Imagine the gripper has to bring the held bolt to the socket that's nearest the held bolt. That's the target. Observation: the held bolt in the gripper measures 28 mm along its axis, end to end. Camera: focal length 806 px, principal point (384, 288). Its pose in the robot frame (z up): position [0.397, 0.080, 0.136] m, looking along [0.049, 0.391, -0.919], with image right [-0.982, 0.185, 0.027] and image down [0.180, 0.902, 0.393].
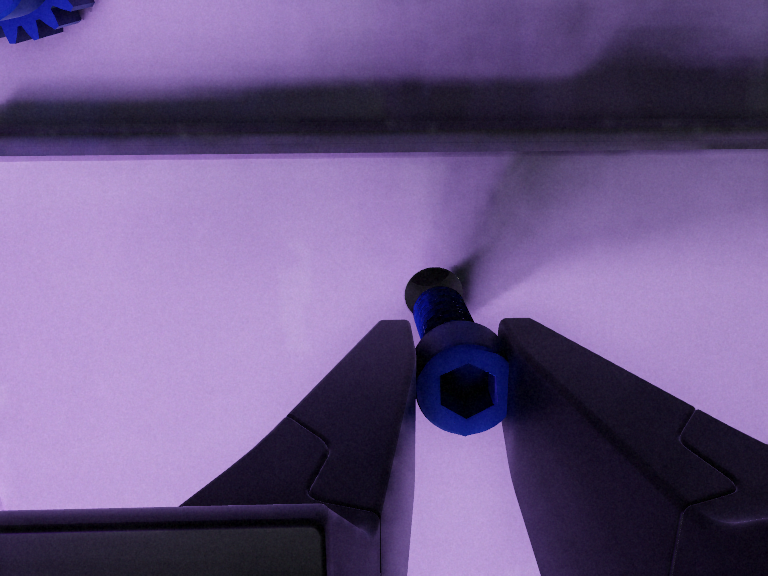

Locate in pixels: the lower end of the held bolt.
(439, 309)
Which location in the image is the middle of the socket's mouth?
(433, 294)
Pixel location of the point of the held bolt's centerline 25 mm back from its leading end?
(455, 380)
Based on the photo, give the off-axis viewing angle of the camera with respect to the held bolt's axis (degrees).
21.6°
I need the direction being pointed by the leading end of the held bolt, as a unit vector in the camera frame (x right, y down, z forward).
[-0.02, -0.33, 0.94]
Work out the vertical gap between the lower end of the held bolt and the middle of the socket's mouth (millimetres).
1.2 mm
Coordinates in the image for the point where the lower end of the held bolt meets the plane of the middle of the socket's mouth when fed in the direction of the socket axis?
(438, 306)
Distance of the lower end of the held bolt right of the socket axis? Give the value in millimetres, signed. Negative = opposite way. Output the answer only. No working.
+0.3
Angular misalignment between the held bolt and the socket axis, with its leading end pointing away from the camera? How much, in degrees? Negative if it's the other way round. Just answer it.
+3.6
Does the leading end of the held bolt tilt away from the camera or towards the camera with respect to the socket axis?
Away
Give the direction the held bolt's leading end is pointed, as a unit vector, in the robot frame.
[0.00, 0.06, -1.00]
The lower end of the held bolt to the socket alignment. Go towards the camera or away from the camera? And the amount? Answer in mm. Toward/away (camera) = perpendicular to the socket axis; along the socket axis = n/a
Towards, 2.2 mm
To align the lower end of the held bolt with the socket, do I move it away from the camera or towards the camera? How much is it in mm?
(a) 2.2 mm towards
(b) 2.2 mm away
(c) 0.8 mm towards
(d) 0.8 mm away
a
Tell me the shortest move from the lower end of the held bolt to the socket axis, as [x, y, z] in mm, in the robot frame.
[0.4, -2.2, 0.0]
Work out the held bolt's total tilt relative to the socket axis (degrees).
3.7°
